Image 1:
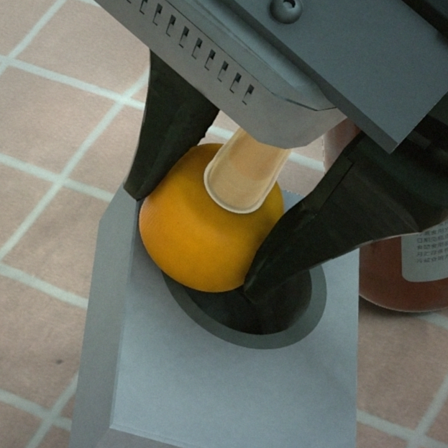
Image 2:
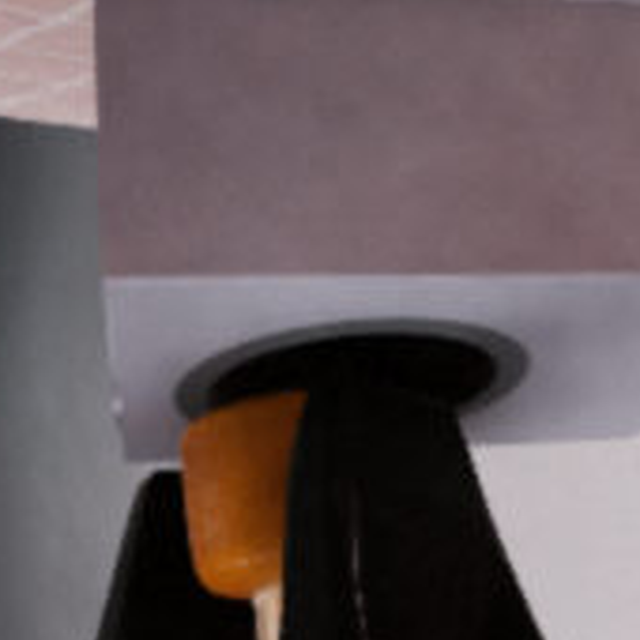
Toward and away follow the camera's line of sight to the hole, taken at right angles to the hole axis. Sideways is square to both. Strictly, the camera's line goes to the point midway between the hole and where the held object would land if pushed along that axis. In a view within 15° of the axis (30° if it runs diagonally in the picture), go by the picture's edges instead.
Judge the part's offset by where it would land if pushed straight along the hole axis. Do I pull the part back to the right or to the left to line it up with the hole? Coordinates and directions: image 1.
right
